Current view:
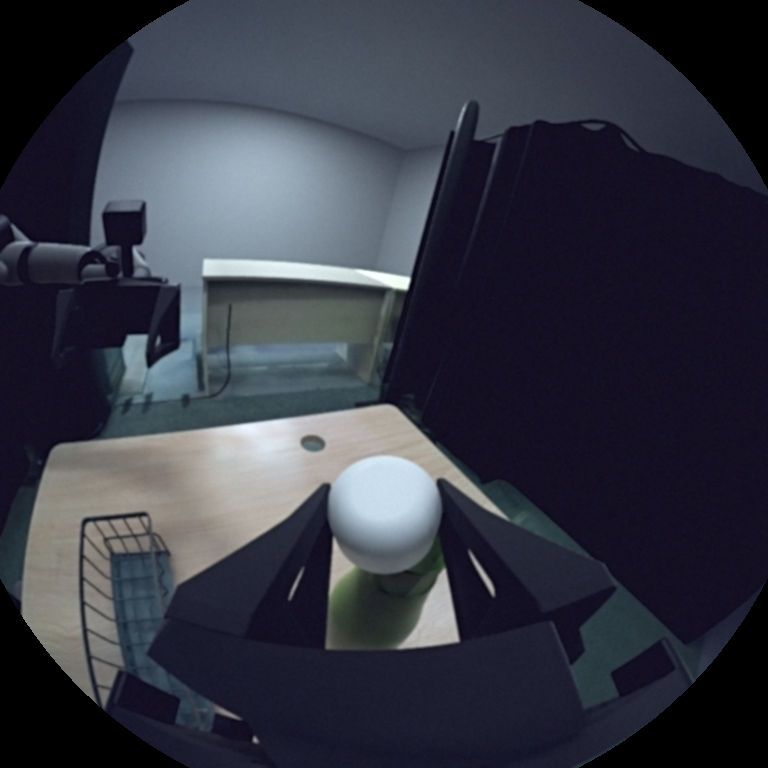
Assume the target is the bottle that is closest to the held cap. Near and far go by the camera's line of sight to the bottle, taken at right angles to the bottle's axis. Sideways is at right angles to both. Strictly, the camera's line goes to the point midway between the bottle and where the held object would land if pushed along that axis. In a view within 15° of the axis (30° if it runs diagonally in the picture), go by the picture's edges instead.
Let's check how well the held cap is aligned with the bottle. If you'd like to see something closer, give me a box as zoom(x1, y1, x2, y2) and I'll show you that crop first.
zoom(220, 450, 480, 710)
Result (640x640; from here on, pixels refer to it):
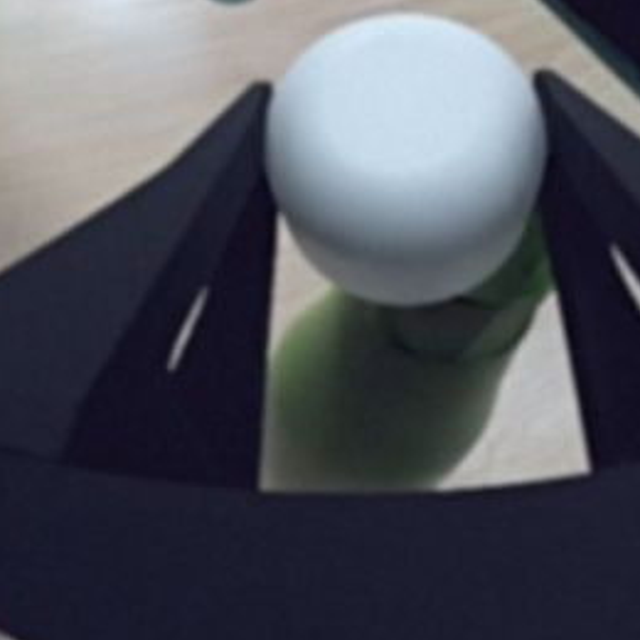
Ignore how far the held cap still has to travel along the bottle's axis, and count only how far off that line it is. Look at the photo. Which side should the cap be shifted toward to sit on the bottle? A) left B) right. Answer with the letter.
B
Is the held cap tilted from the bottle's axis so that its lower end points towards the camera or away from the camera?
Away
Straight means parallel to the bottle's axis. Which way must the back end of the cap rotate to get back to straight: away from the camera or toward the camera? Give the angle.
Away from the camera, 15°
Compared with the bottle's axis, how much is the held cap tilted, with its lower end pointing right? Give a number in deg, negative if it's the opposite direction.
8
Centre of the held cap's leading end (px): (405, 188)
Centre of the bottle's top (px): (484, 223)
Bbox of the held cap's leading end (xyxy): [281, 87, 529, 304]
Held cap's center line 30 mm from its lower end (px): (406, 103)
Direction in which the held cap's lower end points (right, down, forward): [0.00, 0.79, 0.62]
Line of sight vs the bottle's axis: 37°
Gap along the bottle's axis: 8 mm
